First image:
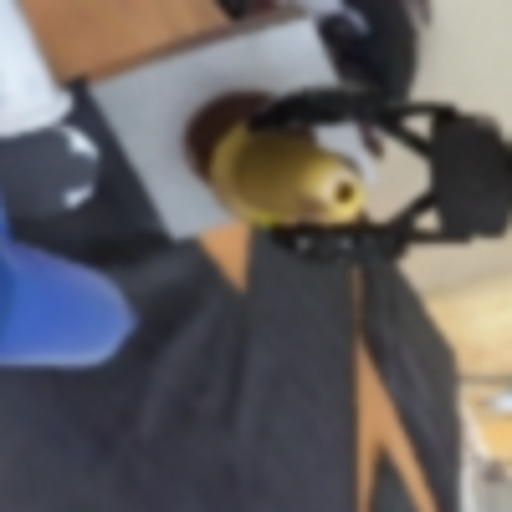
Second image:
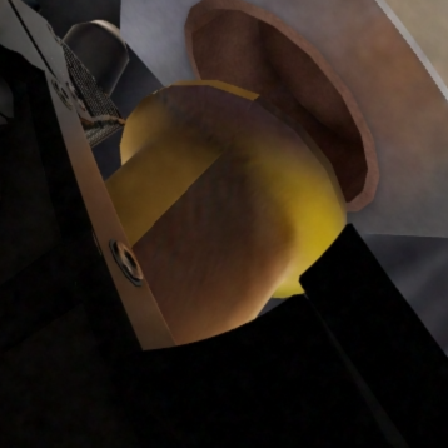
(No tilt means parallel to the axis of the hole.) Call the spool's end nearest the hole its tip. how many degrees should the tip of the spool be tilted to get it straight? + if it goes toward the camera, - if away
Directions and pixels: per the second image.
+29°
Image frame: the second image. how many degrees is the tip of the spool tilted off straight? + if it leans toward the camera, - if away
-29°
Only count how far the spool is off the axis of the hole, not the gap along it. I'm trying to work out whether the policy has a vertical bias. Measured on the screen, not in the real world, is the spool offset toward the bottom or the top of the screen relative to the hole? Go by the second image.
Bottom
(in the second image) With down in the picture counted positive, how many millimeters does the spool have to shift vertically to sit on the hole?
-11.9 mm
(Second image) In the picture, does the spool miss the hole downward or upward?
It misses downward in the picture.
